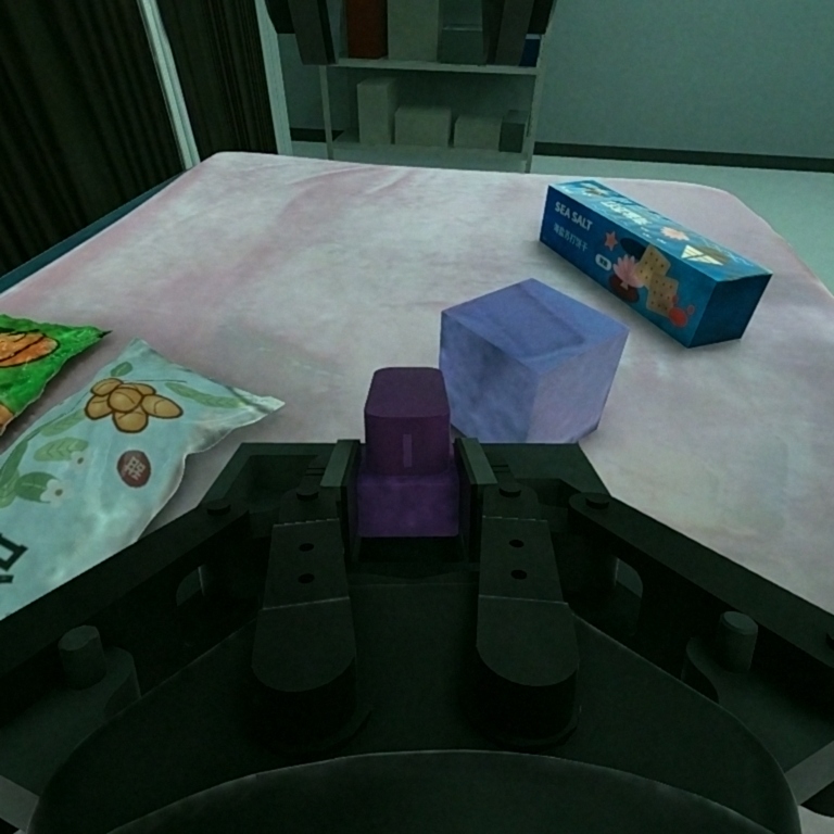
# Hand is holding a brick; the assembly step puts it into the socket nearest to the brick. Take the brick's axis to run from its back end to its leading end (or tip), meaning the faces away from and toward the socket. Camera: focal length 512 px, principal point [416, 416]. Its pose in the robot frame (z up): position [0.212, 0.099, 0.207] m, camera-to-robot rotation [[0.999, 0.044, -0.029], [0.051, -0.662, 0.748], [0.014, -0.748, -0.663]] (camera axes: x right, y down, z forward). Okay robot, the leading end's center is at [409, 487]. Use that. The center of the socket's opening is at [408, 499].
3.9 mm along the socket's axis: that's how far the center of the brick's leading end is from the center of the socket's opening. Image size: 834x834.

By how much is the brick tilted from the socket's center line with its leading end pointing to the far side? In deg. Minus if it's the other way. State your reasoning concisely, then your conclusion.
Leading end at [409, 487]
30 mm back along its center line: [408, 407]
If it were straight, that would be at [408, 409]
The difference has a component of 2.2 px to the far side
At about 1.16 px/mm, that's 2.2 / 1.16 = 1.9 mm
Its back end leans asin(1.9 / 30) = 4° that way, so its leading end points to the near side
Answer: -4
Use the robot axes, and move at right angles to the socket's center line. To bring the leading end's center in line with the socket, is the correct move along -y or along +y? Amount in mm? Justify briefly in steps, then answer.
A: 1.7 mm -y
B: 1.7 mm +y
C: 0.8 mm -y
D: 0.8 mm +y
Move right ≈ -0.3 mm, along [1.00, 0.07, 0.01]
Move to the far side ≈ -1.8 mm, along [-0.06, 0.95, -0.31]
y: -0.3 × 0.07 + -1.8 × 0.95 = -1.7 mm
Answer: A
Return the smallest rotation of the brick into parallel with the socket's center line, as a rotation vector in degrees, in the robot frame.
[4, 1, 0]
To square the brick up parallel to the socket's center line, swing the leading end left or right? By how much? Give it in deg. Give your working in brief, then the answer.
Leading end at [409, 487]
30 mm back along its center line: [408, 407]
If it were straight, that would be at [408, 409]
The difference has a component of 0.5 px left
At about 3.0 px/mm, that's 0.5 / 3.0 = 0.2 mm
Its back end leans asin(0.2 / 30) = 0° that way
Answer: 0 deg
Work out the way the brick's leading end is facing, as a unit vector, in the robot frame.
[0.04, -0.37, -0.93]
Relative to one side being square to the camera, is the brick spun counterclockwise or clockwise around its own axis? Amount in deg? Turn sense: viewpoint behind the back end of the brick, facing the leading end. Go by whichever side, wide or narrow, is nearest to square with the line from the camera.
Clockwise, 1 deg
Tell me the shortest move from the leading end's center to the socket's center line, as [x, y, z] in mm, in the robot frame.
[-0.2, -1.8, 0.6]
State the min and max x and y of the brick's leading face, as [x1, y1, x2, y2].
[357, 451, 458, 537]
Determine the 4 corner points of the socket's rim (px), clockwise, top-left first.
[368, 454], [451, 455], [464, 562], [347, 561]
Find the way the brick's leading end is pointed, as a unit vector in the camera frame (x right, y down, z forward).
[0.01, 0.94, 0.34]
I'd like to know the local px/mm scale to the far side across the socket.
1.5
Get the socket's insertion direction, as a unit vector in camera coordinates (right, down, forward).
[0.00, 0.92, 0.40]
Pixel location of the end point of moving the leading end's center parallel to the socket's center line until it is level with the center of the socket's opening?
[409, 496]
